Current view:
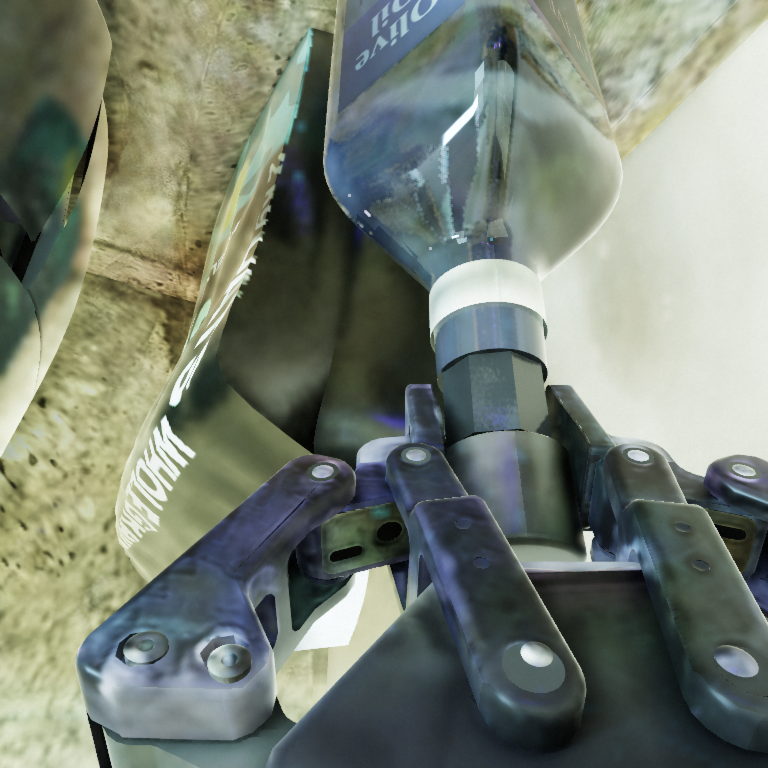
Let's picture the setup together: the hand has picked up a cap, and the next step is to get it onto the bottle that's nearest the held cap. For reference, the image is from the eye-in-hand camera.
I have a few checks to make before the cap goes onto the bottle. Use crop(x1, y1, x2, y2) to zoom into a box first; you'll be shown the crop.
crop(420, 380, 600, 560)
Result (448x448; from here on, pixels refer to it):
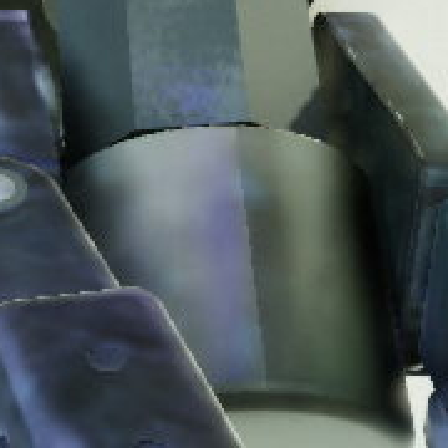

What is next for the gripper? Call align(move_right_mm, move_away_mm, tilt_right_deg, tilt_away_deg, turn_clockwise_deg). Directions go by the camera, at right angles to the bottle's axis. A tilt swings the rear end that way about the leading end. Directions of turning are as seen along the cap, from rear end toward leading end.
align(-0.2, -0.3, -1, 4, 0)

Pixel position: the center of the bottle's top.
(197, 181)

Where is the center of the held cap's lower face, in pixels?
(202, 209)

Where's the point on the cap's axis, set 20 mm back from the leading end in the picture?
(224, 406)

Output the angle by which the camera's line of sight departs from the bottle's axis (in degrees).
65.7°

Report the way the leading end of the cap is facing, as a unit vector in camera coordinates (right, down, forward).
[0.01, -0.81, 0.58]

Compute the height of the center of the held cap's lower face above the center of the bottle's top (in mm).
2.9 mm

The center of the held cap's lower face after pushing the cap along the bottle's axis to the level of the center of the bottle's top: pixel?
(199, 183)

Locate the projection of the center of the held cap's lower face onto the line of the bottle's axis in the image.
(199, 208)
